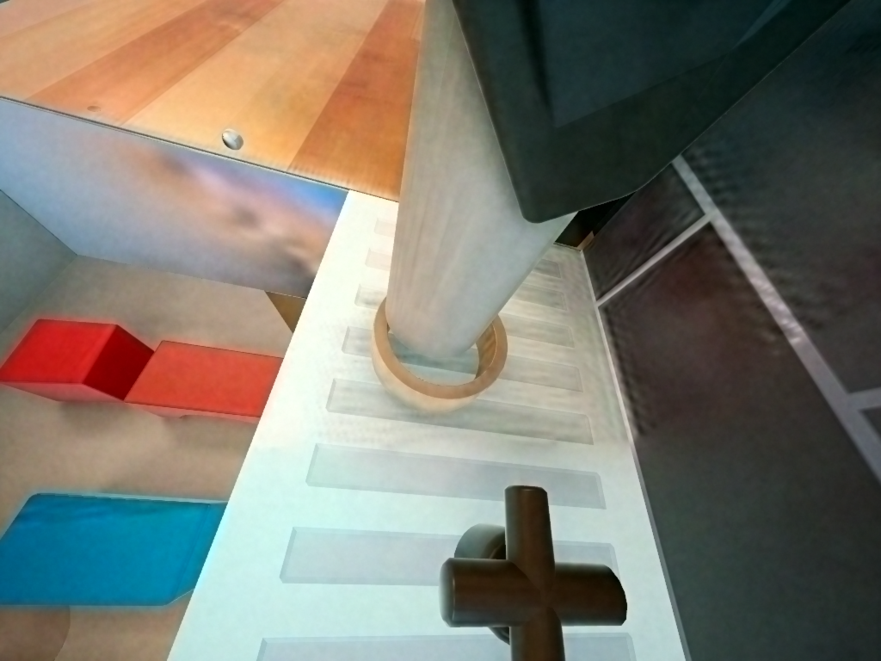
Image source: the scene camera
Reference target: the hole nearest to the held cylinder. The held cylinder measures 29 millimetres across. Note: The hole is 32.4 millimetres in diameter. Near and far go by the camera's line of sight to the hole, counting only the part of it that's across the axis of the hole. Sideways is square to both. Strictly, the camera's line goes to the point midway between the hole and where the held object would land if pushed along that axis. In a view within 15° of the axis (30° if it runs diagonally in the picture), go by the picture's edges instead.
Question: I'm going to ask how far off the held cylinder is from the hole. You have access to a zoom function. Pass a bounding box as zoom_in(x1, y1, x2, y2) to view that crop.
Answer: zoom_in(260, 60, 570, 370)
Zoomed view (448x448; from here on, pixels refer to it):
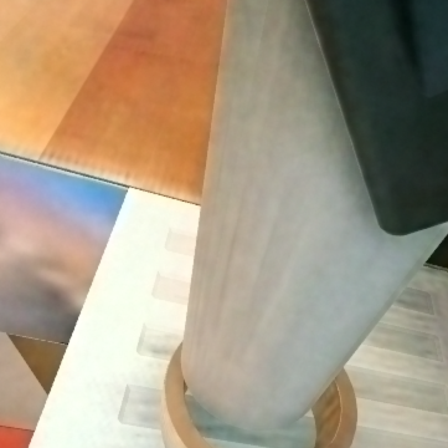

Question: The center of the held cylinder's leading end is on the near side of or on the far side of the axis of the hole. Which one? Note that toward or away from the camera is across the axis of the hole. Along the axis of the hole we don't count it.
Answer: far side

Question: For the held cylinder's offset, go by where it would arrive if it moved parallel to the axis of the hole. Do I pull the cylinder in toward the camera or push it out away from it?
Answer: Pull it in toward the camera, 3 mm.

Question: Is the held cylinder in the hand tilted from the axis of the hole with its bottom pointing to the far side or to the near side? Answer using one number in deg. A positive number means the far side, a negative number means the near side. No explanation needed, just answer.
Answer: 1

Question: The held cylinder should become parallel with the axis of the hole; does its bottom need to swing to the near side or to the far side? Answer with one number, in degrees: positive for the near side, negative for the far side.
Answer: 1
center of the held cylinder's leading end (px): (253, 365)
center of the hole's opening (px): (266, 391)
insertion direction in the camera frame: [-0.25, 0.48, 0.84]
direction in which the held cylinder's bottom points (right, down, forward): [-0.24, 0.47, 0.85]
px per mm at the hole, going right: 4.9
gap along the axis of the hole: 2 mm
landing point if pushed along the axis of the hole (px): (251, 369)
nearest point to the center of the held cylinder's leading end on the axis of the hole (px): (268, 387)
